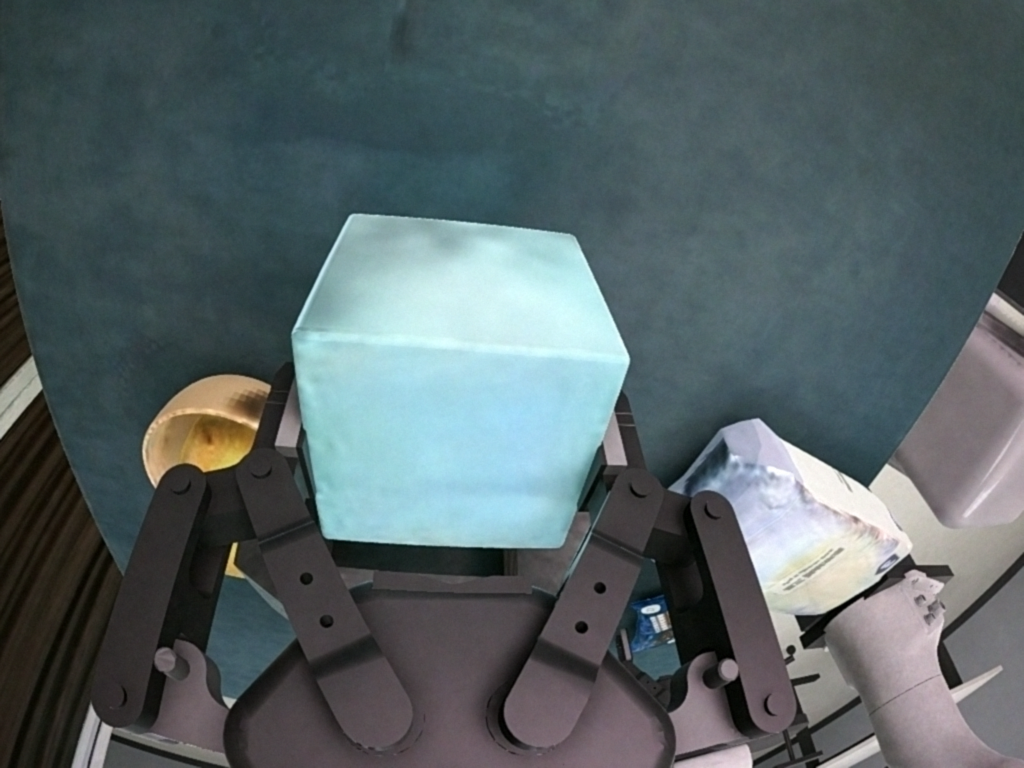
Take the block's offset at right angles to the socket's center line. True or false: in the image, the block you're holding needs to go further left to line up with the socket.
True

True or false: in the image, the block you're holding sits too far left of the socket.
False

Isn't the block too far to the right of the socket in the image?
Yes

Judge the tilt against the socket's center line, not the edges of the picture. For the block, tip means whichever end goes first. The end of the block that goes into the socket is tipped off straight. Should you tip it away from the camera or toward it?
away

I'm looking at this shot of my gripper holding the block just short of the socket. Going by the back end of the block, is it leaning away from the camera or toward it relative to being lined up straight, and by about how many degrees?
Away from the camera, 12°

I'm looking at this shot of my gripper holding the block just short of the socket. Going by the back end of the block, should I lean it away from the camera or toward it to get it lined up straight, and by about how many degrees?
Toward the camera, 12°

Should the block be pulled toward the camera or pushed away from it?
pushed
